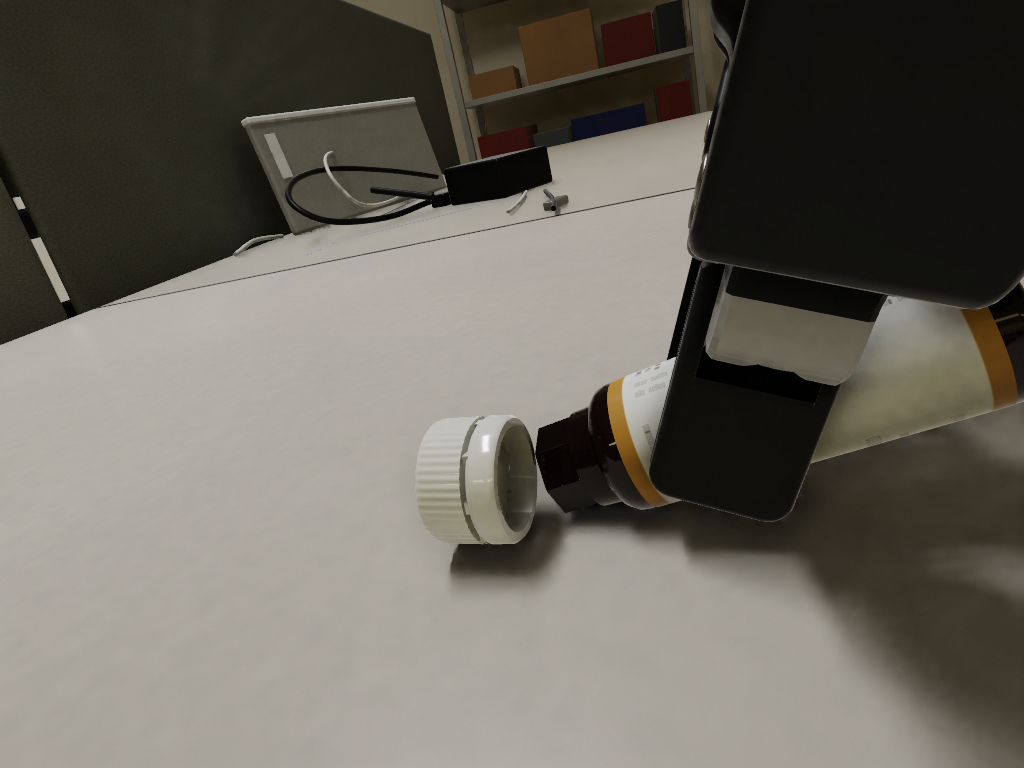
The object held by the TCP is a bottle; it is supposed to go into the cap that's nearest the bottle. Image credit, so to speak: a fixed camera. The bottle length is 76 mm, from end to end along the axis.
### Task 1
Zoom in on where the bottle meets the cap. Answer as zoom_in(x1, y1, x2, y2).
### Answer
zoom_in(490, 370, 710, 590)
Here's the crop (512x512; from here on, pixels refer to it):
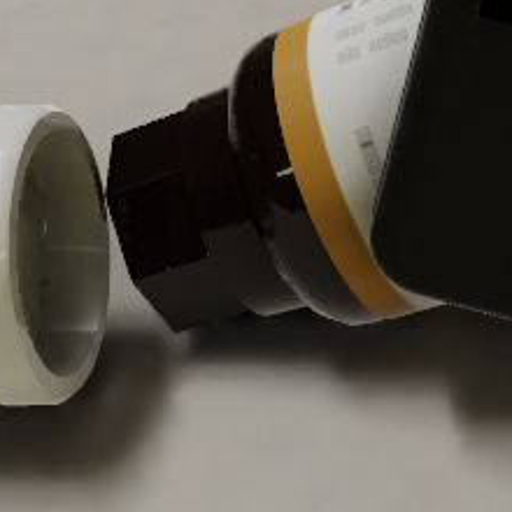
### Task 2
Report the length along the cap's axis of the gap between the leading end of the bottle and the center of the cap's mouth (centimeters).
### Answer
0.36
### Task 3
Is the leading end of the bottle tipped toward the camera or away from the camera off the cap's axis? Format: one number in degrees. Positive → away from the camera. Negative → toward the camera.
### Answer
7
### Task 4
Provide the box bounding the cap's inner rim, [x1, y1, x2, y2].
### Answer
[15, 130, 104, 377]
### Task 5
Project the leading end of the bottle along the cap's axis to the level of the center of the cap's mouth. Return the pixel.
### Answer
(118, 231)
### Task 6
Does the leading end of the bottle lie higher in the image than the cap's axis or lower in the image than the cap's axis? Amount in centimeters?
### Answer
0.15 cm higher
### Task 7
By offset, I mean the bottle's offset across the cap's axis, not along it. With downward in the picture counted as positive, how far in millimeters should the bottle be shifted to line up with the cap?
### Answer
+1.5 mm
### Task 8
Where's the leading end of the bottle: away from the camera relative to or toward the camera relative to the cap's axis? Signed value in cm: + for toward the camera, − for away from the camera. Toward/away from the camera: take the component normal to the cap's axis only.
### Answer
-1.30
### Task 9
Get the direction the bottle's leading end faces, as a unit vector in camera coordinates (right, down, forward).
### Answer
[-0.84, 0.35, 0.42]
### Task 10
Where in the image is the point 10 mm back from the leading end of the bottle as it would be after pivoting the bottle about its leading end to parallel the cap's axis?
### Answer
(278, 226)
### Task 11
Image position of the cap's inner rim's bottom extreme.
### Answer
(67, 378)
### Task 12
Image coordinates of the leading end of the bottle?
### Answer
(159, 230)
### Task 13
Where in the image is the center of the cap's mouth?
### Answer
(63, 252)
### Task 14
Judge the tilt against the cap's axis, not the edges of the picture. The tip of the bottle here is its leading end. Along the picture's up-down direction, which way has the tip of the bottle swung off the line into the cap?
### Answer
Downward
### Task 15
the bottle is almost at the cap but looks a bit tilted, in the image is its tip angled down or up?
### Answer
its tip is angled down.
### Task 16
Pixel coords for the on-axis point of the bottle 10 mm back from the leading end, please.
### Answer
(267, 194)
